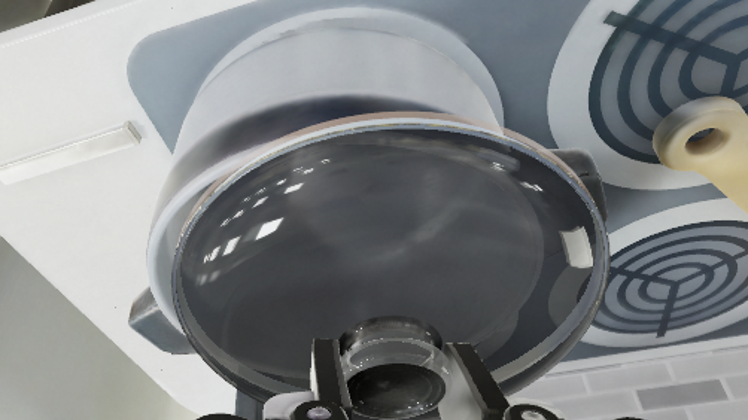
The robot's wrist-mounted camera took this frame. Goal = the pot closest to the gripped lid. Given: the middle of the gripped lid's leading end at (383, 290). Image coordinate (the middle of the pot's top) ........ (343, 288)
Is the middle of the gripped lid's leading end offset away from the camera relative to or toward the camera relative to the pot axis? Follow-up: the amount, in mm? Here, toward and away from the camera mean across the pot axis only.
Toward, 8.7 mm
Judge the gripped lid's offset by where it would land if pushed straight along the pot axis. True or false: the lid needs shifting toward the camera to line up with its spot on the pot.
False
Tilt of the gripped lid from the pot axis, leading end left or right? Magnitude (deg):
Right, 0.4 degrees
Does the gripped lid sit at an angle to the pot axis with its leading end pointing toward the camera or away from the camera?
Away
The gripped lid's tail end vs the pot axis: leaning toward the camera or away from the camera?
Toward
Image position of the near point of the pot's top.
(324, 137)
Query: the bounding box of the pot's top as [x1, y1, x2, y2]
[146, 136, 544, 381]
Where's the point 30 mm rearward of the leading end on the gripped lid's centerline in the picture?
(391, 375)
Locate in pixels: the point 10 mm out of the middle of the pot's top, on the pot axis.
(344, 314)
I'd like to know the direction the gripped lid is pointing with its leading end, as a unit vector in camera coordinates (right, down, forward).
[0.01, -0.73, 0.68]
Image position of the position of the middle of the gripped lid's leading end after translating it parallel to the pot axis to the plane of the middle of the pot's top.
(380, 269)
